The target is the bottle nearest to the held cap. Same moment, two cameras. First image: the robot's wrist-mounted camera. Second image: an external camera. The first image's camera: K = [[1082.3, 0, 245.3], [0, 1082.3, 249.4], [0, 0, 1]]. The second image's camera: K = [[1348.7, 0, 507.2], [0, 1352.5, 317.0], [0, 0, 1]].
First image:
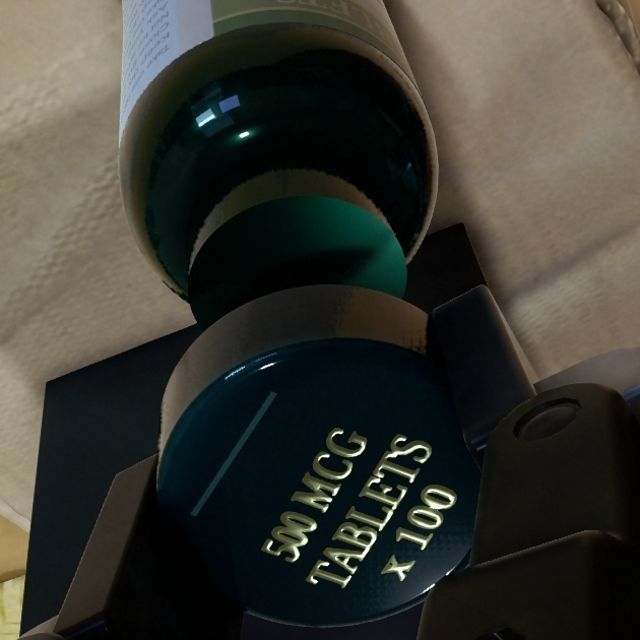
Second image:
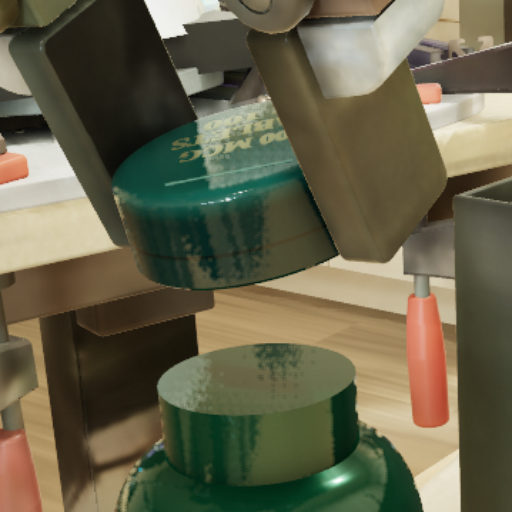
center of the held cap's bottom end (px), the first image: (320, 427)
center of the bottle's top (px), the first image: (297, 286)
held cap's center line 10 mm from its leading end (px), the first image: (329, 475)
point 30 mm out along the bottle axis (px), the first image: (325, 450)
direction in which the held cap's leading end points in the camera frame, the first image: [-0.03, -0.41, 0.91]
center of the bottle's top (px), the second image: (257, 376)
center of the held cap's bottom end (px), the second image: (267, 229)
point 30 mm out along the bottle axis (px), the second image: (242, 187)
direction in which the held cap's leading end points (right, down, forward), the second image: [0.19, 0.87, 0.46]
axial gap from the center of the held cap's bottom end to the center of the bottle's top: 23.0 mm
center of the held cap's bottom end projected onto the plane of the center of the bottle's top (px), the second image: (278, 371)
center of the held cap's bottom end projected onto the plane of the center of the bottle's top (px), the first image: (300, 306)
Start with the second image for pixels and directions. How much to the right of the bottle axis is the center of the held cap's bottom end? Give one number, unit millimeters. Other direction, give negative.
3.2
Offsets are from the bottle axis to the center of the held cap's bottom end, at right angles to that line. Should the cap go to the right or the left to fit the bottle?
It should go to the left.
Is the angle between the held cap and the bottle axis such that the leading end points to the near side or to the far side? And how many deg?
far side, 6°
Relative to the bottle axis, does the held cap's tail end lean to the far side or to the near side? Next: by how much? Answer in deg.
near side, 6°
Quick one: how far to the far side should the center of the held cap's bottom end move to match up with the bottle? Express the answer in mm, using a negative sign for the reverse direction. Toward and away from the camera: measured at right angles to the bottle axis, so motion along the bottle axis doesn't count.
-1.6
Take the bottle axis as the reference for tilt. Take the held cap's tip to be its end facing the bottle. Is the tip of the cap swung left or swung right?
It's swung right.
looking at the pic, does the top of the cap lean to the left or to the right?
left
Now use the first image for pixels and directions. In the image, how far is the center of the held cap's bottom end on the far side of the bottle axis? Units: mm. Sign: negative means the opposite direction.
3.6
